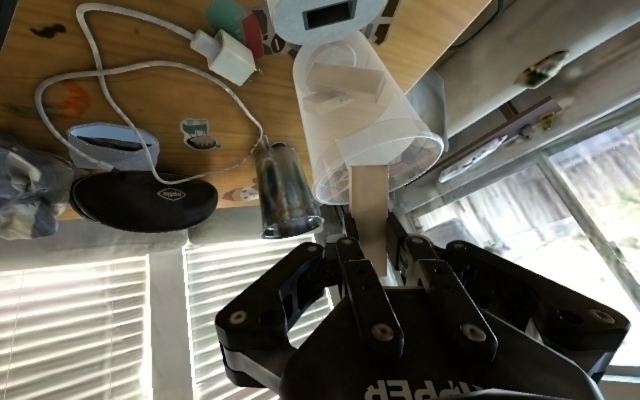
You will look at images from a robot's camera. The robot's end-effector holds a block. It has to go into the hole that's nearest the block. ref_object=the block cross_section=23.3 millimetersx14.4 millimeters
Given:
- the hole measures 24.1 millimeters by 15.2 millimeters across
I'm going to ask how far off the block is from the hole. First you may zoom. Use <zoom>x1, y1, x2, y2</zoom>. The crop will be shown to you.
<zoom>150, 0, 520, 370</zoom>
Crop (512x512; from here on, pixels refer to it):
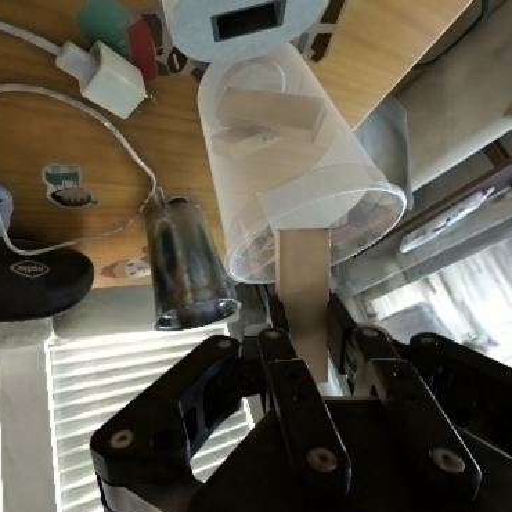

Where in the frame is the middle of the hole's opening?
(248, 21)

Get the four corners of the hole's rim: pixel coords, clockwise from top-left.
(216, 17), (281, 0), (277, 25), (219, 39)

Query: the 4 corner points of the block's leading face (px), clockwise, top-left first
(274, 229), (321, 227), (330, 228), (278, 230)

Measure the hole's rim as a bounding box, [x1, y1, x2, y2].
[216, 0, 281, 39]

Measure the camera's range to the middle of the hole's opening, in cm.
16.3 cm

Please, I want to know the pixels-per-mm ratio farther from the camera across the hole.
1.5

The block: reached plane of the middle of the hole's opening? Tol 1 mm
no

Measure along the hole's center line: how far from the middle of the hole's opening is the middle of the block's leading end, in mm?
84 mm

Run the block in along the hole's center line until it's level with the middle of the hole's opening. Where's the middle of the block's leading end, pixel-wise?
(267, 36)

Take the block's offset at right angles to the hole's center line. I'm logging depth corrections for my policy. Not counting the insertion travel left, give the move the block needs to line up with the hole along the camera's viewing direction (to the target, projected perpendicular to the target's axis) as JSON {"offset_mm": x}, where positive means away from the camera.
{"offset_mm": -16}

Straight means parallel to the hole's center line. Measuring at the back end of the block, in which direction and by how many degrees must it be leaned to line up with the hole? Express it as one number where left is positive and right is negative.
-9.6°

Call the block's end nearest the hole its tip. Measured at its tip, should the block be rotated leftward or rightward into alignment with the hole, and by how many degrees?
Leftward, 9.6°

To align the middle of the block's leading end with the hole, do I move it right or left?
left

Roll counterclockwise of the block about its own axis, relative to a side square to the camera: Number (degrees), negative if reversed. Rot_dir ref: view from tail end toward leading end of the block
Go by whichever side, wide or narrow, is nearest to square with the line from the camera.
-11.5

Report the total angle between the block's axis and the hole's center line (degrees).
9.6
